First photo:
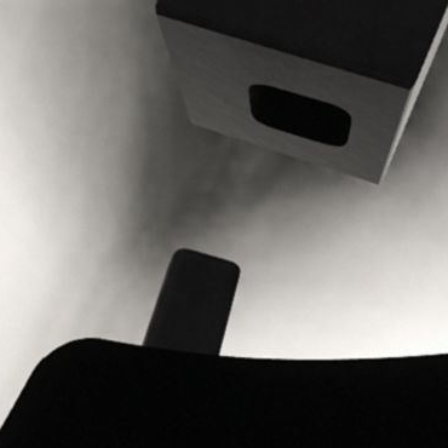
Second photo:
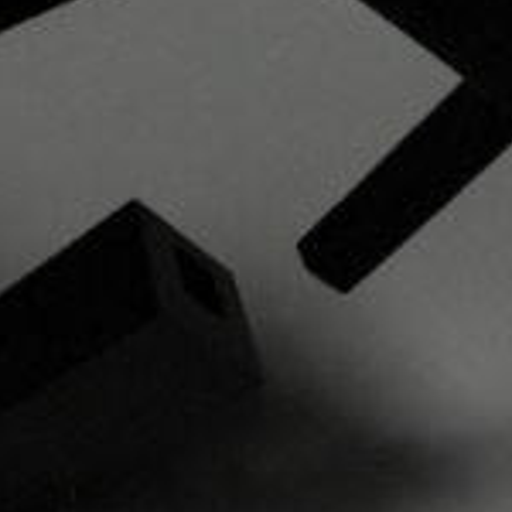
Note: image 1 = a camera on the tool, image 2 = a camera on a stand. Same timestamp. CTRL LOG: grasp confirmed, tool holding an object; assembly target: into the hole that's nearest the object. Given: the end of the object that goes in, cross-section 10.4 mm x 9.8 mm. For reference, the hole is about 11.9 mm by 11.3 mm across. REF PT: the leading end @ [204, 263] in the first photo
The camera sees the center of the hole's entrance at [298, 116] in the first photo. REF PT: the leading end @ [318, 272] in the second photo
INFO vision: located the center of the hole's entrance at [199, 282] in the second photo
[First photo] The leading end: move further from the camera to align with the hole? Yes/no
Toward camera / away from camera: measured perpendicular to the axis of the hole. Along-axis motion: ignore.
No

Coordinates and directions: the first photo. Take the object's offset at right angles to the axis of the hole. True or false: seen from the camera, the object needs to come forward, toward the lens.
True

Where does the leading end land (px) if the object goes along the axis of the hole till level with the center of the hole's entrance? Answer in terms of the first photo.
[258, 131]

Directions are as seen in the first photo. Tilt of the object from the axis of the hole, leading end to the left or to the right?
Left

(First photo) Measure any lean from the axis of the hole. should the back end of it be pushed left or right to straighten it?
left

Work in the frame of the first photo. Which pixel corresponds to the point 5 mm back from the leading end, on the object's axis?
[193, 303]

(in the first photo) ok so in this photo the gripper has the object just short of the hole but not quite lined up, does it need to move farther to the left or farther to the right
farther to the right

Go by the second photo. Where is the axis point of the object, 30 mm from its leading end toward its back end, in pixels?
[454, 142]

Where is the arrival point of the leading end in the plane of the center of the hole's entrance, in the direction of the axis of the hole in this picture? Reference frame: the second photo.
[235, 325]

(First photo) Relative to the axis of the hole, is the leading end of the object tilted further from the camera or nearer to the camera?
Further

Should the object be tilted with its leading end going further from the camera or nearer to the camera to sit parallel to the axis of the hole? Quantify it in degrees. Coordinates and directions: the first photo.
Nearer, 8°

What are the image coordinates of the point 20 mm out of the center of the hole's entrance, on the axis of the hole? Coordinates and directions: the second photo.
[299, 215]

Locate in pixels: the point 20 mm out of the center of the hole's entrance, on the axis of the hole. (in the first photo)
[227, 290]

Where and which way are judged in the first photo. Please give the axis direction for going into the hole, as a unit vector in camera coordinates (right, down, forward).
[0.38, -0.92, -0.03]

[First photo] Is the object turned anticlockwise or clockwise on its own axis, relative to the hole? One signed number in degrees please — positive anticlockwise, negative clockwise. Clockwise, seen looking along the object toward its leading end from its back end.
-13

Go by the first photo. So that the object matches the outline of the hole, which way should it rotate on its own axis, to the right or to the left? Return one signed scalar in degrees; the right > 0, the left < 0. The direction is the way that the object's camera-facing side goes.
-13
